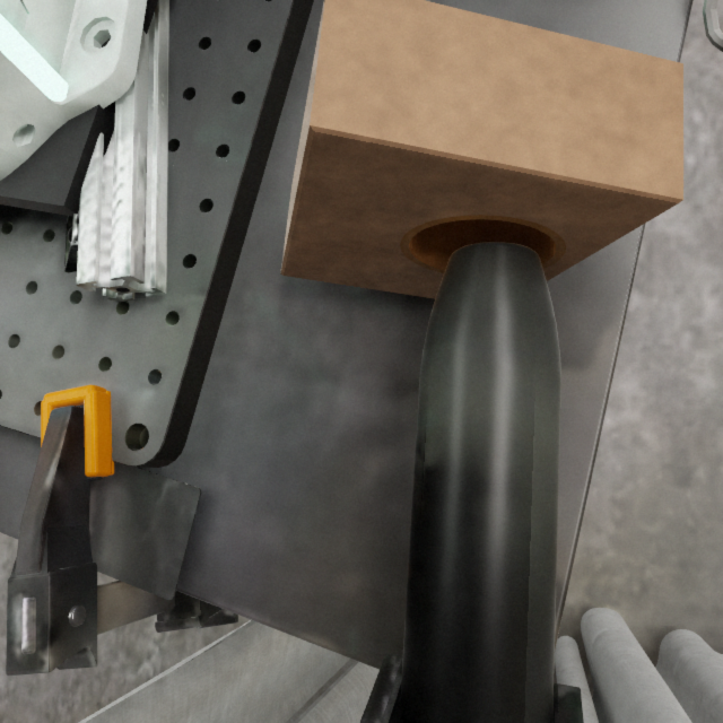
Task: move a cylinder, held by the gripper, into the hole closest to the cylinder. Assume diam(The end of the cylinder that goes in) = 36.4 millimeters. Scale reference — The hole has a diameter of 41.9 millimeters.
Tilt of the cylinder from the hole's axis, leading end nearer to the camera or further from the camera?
Nearer
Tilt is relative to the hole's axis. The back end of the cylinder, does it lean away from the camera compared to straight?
Yes
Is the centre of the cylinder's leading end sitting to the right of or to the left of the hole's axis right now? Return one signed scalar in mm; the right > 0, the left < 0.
4
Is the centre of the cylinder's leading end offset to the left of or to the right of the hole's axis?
Right
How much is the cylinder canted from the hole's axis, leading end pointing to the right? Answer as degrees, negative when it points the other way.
-1
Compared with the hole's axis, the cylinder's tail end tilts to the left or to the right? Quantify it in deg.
Right, 1 deg
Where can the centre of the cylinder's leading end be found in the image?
x=494, y=253
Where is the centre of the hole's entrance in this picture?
x=480, y=250
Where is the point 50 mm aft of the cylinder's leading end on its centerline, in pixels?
x=486, y=427
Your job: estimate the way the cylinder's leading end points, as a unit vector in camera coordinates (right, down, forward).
[0.07, -0.99, 0.11]
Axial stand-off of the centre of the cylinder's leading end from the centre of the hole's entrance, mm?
1 mm
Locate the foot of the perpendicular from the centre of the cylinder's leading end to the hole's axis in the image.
x=480, y=254
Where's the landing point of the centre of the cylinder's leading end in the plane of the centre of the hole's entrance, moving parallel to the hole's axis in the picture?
x=494, y=249
